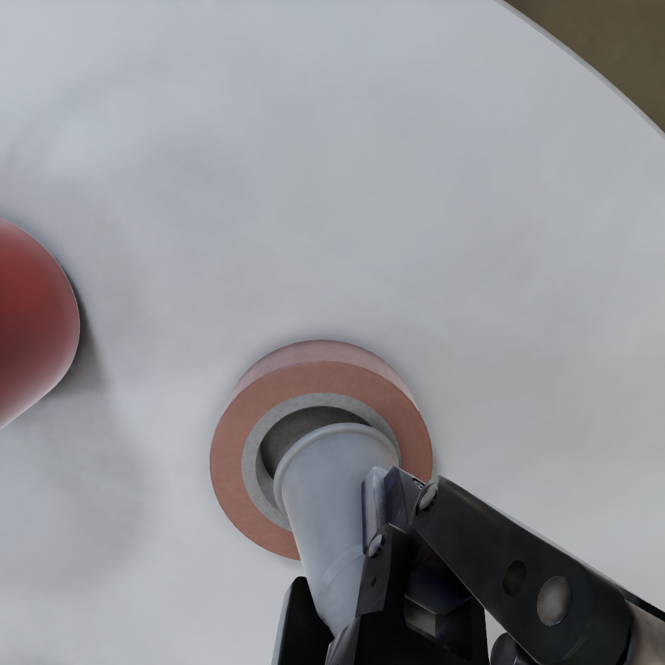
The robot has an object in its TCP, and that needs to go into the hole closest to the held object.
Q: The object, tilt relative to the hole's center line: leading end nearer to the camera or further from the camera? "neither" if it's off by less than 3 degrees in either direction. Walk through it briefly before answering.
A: Leading end at (335, 474)
20 mm back along its center line: (351, 512)
If it were straight, that would be at (337, 505)
The difference has a component of 9.1 px further from the camera
At about 2.66 px/mm, that's 9.1 / 2.66 = 3.4 mm
Its rear end leans asin(3.4 / 20) = 10° that way, so its leading end points nearer to the camera
Final answer: nearer
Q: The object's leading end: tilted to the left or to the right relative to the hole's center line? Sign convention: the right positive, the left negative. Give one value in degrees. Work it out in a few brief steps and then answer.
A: Leading end at (335, 474)
20 mm back along its center line: (351, 512)
If it were straight, that would be at (337, 505)
The difference has a component of 13.2 px to the right
At about 3.02 px/mm, that's 13.2 / 3.02 = 4.4 mm
Its rear end leans asin(4.4 / 20) = 13° that way, so its leading end points to the left
Final answer: -13
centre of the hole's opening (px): (321, 467)
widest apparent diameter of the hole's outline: 132 px
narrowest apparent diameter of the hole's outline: 118 px
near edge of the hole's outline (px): (319, 405)
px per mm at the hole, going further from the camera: 2.4
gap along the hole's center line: 7.0 mm
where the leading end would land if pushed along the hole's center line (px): (335, 465)
